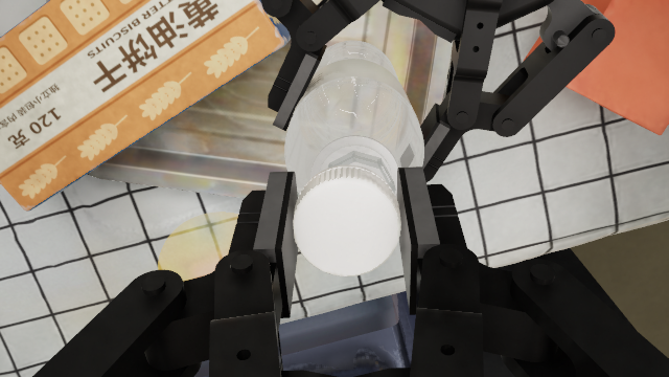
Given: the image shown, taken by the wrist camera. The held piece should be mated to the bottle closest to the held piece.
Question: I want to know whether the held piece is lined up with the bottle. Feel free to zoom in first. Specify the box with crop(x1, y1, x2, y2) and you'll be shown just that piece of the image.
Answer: crop(250, 60, 460, 270)
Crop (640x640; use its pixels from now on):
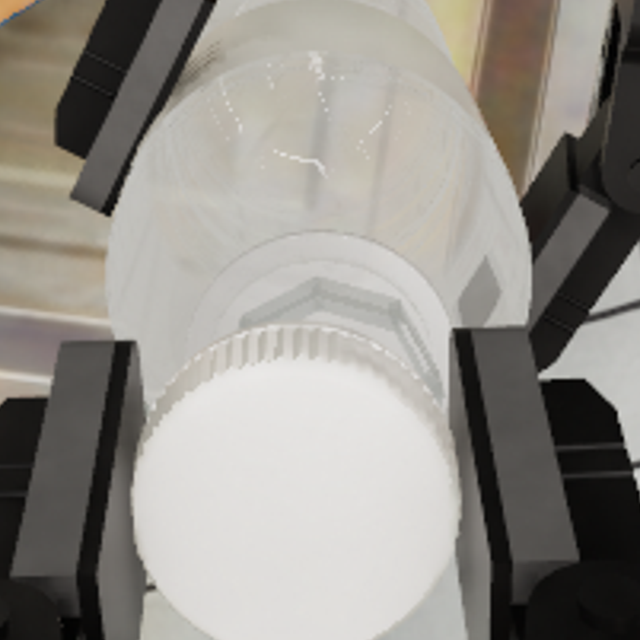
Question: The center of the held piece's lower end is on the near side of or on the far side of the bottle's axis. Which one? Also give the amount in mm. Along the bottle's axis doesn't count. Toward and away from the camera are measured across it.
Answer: 2.6 mm to the near side
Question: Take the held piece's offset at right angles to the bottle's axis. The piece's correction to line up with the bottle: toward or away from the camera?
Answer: Away
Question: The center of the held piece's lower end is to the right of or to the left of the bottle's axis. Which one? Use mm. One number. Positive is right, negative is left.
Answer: -3.4
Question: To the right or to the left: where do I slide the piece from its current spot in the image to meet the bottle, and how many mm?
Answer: To the right, 3.4 mm
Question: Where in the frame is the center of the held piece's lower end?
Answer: [296, 466]
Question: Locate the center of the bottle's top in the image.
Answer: [330, 405]
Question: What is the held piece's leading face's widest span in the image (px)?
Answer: 312
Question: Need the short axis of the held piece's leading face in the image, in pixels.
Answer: 287
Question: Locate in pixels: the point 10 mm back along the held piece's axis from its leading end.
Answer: [295, 508]
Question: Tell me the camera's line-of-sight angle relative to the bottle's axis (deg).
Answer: 19
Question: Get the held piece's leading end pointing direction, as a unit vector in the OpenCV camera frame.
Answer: [0.03, -0.34, 0.94]
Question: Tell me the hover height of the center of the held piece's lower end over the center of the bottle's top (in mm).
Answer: 24.5
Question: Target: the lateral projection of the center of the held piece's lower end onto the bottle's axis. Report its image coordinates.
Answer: [333, 491]
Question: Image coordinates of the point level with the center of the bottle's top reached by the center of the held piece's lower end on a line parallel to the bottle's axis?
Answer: [297, 382]
